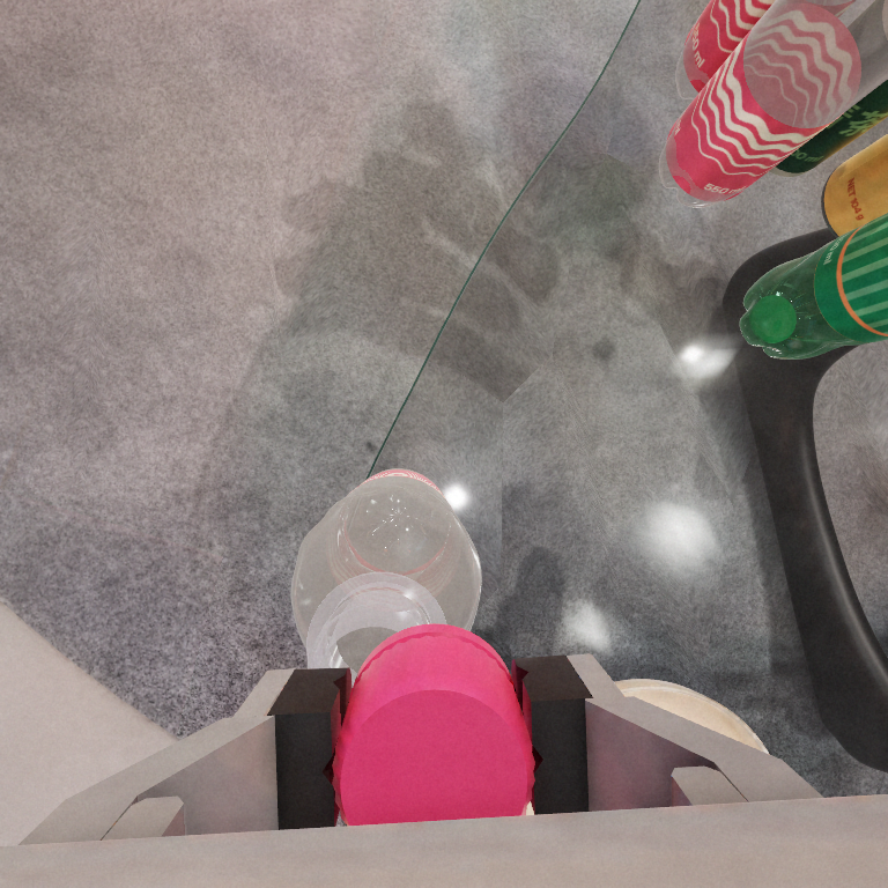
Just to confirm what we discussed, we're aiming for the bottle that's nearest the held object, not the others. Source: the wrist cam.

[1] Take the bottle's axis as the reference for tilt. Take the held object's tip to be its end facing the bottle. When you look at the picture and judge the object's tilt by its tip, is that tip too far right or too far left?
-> The tip is too far right.
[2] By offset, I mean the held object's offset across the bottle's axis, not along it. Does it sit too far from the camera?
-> Yes.
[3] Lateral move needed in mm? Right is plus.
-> -11.7 mm
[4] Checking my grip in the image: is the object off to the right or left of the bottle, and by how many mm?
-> Right, 11.7 mm
